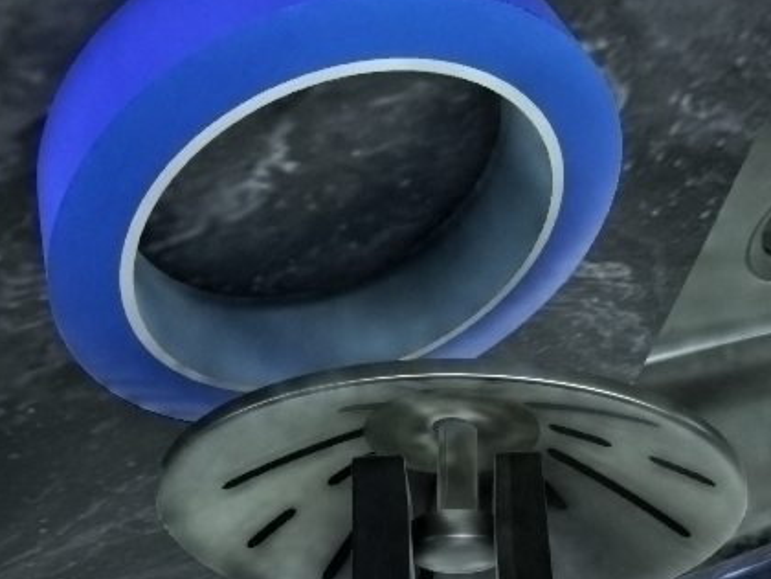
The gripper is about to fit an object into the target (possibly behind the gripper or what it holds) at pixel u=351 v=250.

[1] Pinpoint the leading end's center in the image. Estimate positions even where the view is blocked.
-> (450,424)
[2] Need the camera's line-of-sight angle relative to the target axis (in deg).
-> 50
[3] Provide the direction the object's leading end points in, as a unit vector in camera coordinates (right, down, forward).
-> [-0.02, -0.90, 0.44]
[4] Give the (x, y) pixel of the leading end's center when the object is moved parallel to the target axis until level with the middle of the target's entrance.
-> (371,245)
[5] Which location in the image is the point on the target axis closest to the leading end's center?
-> (428,431)
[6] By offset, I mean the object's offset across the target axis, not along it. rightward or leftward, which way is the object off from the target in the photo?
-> rightward
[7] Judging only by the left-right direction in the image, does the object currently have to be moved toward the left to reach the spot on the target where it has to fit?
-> Yes
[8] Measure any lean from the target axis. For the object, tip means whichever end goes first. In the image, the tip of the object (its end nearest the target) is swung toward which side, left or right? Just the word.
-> right
